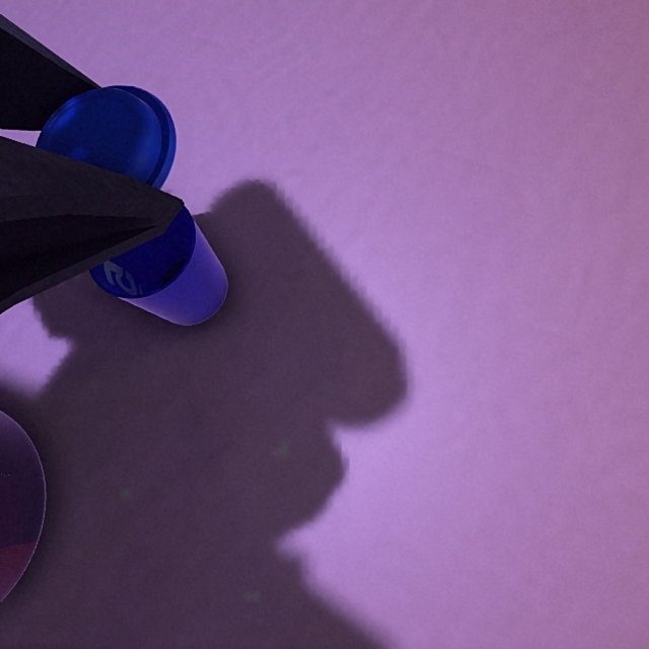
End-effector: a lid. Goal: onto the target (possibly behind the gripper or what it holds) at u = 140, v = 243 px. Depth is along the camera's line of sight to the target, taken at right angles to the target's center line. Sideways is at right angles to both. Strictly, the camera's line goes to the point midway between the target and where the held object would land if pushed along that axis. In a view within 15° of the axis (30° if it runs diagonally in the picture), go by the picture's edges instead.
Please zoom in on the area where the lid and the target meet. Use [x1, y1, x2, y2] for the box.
[0, 80, 300, 380]
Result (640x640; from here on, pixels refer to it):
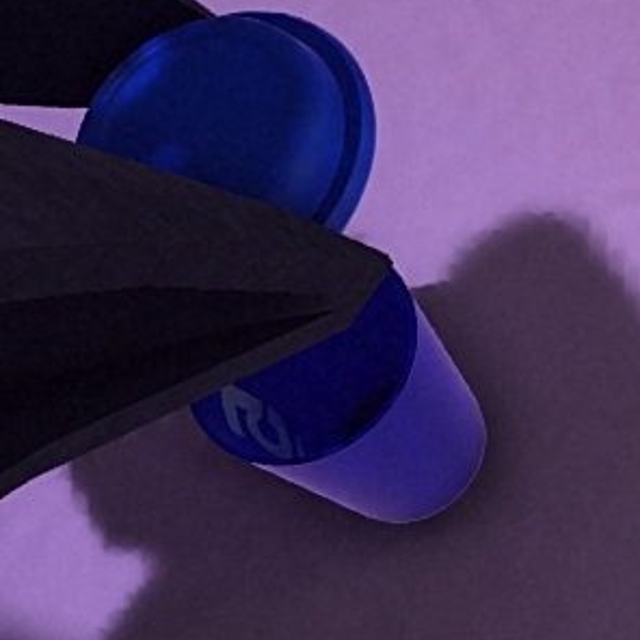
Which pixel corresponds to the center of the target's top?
(299, 348)
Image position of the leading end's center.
(227, 168)
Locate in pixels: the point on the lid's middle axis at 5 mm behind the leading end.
(199, 143)
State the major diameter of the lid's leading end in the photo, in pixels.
337 px
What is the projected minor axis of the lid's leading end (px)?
257 px
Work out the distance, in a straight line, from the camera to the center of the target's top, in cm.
15.3 cm
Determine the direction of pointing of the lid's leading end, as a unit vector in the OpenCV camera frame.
[0.23, 0.26, 0.94]
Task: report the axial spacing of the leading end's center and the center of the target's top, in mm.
17.5 mm
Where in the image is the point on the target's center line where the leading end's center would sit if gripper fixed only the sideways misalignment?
(222, 280)
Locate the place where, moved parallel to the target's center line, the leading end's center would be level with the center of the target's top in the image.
(301, 247)
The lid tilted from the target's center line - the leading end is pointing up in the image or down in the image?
up
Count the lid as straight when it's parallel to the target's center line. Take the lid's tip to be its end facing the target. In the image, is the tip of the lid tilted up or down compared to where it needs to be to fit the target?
up
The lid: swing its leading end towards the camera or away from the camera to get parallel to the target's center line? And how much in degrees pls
away, 2°
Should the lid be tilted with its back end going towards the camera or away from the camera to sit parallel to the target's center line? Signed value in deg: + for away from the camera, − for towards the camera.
-2
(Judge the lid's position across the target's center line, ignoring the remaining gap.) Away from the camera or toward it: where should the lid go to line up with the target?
Toward it
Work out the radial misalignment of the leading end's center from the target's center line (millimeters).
14.2 mm
